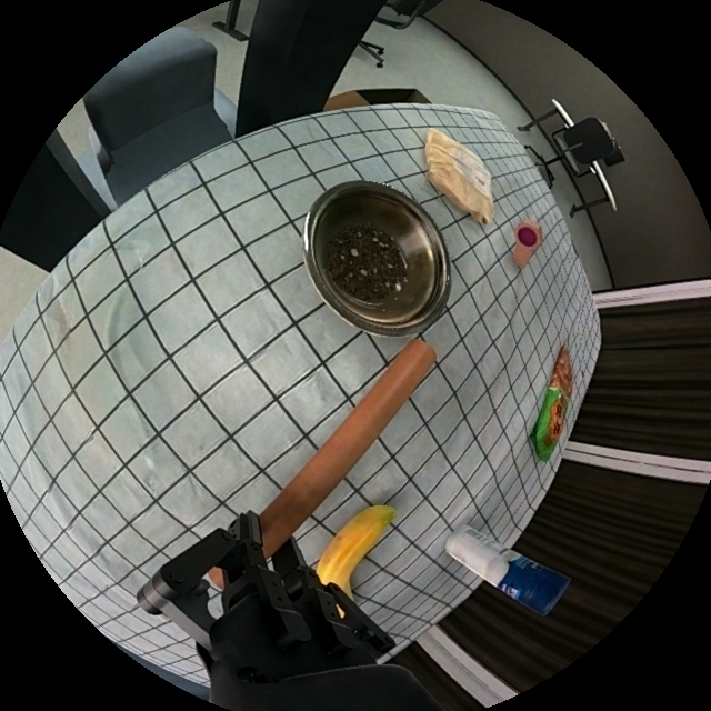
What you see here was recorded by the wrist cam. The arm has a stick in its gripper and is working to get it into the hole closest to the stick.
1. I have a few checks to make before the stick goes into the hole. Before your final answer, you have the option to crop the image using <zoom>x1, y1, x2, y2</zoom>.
<zoom>300, 220, 570, 490</zoom>
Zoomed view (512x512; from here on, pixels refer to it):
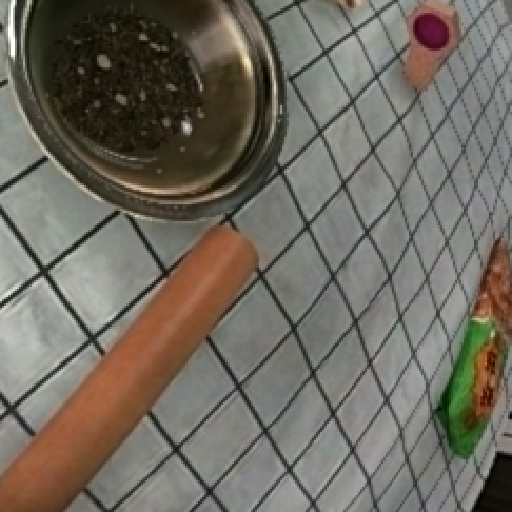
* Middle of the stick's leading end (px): [233, 246]
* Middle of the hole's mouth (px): [430, 32]
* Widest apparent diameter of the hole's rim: 38 px
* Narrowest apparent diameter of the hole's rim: 31 px
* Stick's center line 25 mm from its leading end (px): [199, 290]
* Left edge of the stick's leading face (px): [208, 229]
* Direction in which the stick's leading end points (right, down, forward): [0.63, -0.70, 0.33]
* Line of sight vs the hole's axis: 26°
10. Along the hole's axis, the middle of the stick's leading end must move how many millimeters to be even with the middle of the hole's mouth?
Unclear from this far: probably 237 to 277 mm. A closer look would help.
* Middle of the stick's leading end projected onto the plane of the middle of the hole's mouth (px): [422, 27]
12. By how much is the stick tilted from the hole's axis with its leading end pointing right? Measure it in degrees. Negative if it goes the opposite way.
-5
